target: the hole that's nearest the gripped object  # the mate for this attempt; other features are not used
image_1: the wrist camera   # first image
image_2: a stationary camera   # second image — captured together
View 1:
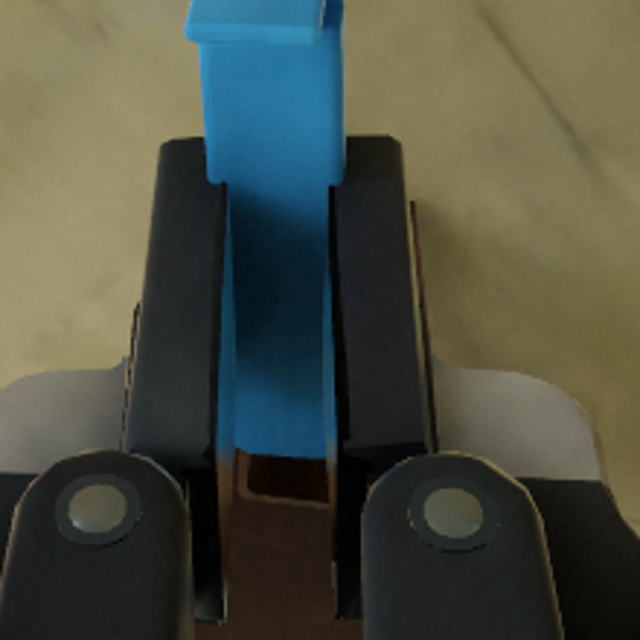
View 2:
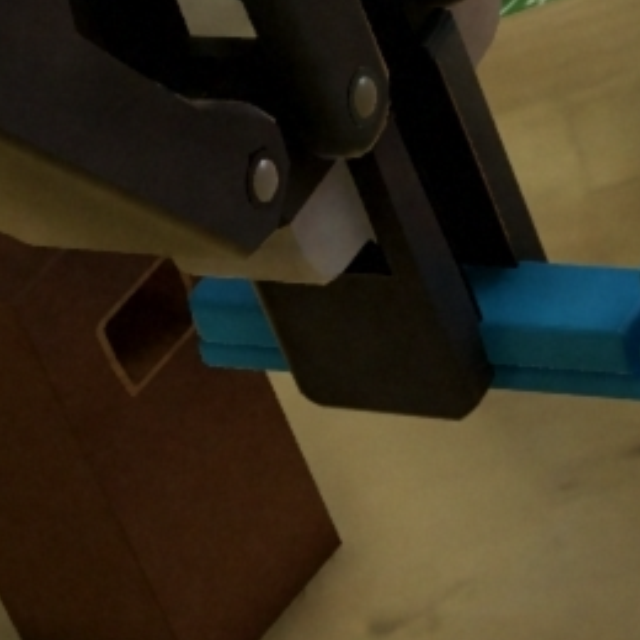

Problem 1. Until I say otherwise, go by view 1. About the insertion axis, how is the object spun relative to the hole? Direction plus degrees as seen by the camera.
CW 6°
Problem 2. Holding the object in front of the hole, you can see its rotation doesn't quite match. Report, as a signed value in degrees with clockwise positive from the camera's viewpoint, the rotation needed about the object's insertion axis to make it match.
-6 degrees
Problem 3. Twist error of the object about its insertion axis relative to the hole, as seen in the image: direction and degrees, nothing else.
clockwise 6°
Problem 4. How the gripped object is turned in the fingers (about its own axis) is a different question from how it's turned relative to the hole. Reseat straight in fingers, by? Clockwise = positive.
-5°
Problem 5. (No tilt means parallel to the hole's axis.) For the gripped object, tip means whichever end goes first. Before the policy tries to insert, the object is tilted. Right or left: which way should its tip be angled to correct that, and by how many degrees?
Left, 11 degrees
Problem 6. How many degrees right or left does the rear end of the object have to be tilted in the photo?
11° right.
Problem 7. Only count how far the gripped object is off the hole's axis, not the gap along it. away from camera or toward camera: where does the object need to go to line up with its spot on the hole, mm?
away from camera, 2 mm
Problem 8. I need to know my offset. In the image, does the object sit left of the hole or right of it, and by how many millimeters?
Left of it, 3 mm
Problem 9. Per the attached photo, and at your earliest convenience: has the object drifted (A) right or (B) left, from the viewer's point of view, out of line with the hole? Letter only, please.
B
